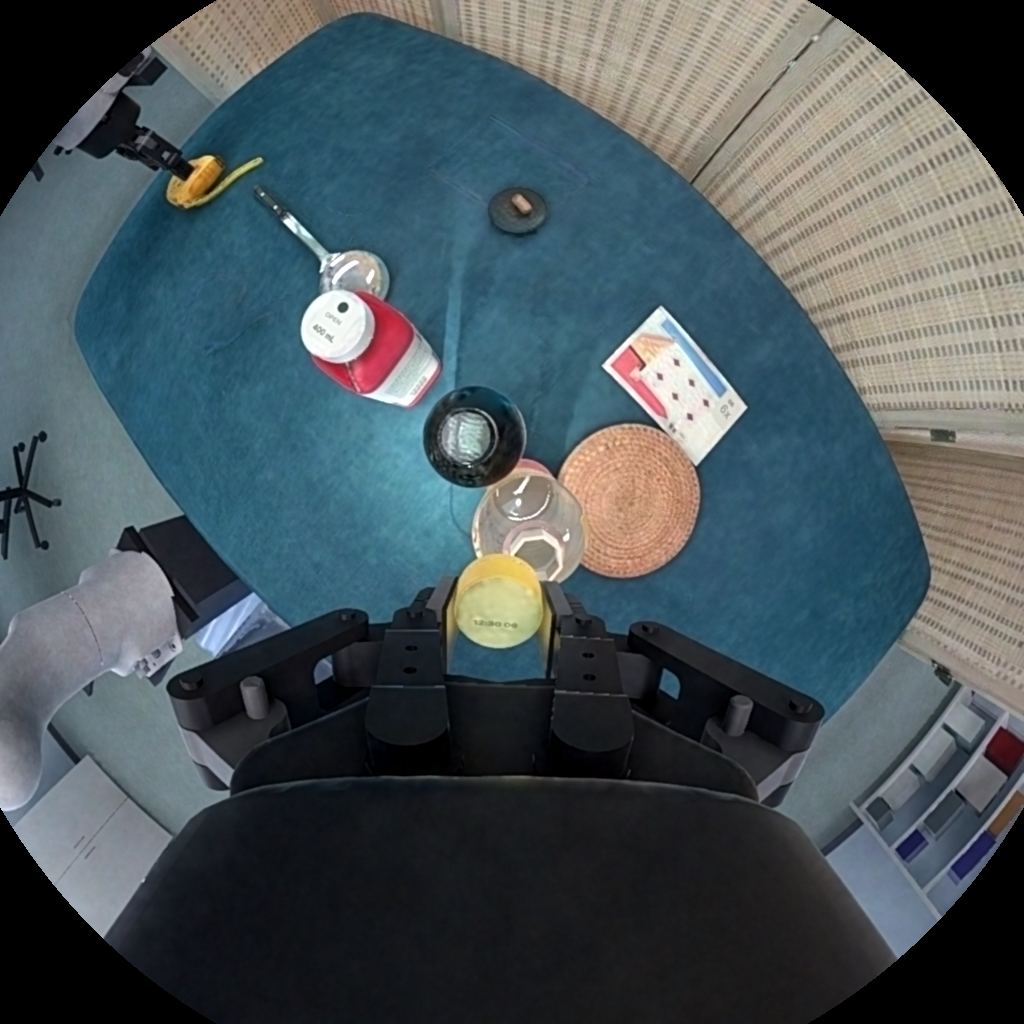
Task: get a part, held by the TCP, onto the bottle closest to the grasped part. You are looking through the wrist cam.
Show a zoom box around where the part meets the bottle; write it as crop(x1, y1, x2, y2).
crop(410, 460, 610, 660)
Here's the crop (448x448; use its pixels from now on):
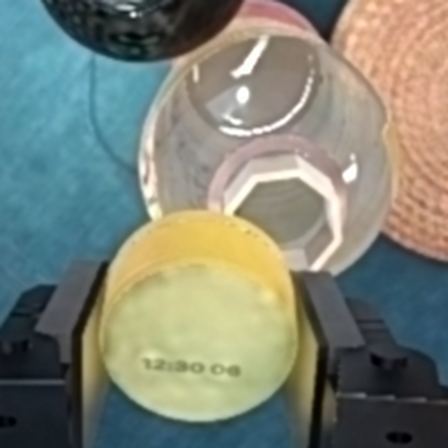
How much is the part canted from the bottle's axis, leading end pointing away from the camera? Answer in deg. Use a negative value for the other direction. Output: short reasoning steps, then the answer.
Leading end at (200, 289)
10 mm back along its center line: (199, 323)
If it were straight, that would be at (199, 313)
The difference has a component of 10.3 px away from the camera
At about 5.83 px/mm, that's 10.3 / 5.83 = 1.8 mm
Its tail end leans asin(1.8 / 10) = 10° that way, so its leading end points towards the camera
Answer: -10
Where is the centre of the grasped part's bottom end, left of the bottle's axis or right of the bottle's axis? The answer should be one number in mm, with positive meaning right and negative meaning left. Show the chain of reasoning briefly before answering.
Leading end at (200, 289), bottle at (283, 227)
Gap along the axis ≈ 36.4 mm
Pushed straight on, it lands at (203, 223)
Its miss has a component of 79.3 px left
Scale that way ≈ 4.89 px/mm
Offset = 79.3 / 4.89 = 16.2 mm
Answer: -16.2
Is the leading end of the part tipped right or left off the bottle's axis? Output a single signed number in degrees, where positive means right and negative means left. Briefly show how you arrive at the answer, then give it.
Leading end at (200, 289)
10 mm back along its center line: (199, 323)
If it were straight, that would be at (199, 313)
The difference has a component of 1.0 px left
At about 6.39 px/mm, that's 1.0 / 6.39 = 0.2 mm
Its tail end leans asin(0.2 / 10) = 1° that way, so its leading end points right
Answer: 1
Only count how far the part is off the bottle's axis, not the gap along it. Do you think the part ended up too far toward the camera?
Yes
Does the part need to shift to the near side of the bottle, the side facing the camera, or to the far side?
far
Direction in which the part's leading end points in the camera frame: [-0.01, -0.36, 0.93]
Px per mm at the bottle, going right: 4.9
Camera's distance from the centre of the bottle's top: 18.8 cm
